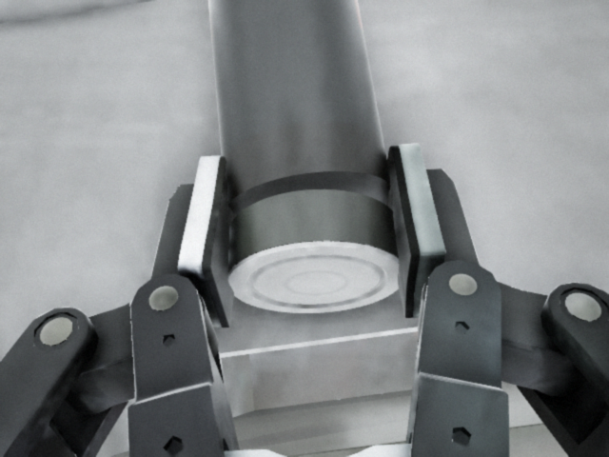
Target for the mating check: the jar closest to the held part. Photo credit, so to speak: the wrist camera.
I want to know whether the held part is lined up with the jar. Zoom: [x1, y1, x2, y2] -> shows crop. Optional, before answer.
[140, 40, 450, 350]
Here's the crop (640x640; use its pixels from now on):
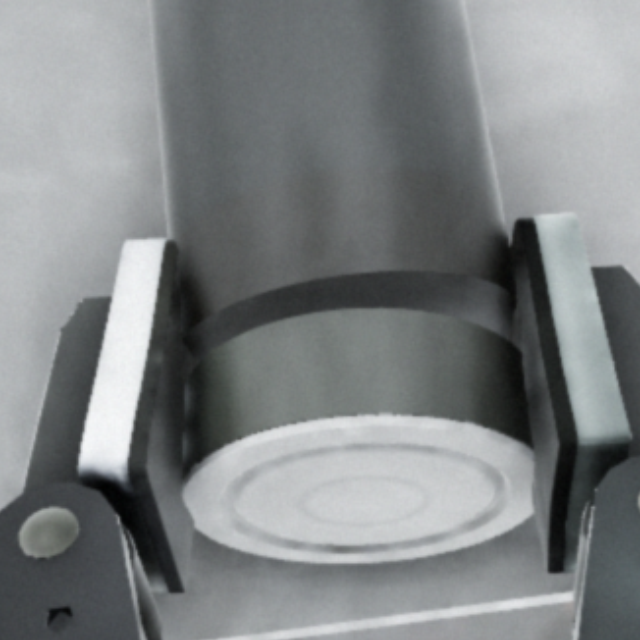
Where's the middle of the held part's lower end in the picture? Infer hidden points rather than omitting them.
(359, 400)
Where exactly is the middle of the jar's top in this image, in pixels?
(350, 341)
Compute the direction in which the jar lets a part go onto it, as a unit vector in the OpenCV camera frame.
[-0.13, -0.95, 0.29]
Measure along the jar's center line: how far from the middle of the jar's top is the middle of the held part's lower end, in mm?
7 mm
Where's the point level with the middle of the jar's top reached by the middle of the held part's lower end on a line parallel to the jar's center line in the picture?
(351, 343)
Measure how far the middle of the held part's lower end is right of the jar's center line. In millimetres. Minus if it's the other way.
0
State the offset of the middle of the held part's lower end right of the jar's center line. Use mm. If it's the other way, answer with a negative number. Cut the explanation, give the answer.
0
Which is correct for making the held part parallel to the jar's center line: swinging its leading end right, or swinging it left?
left
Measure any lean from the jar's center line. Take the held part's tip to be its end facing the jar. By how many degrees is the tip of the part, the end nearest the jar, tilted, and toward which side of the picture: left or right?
4° to the right
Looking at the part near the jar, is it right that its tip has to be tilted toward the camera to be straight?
Yes
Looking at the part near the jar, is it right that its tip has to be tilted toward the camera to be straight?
Yes
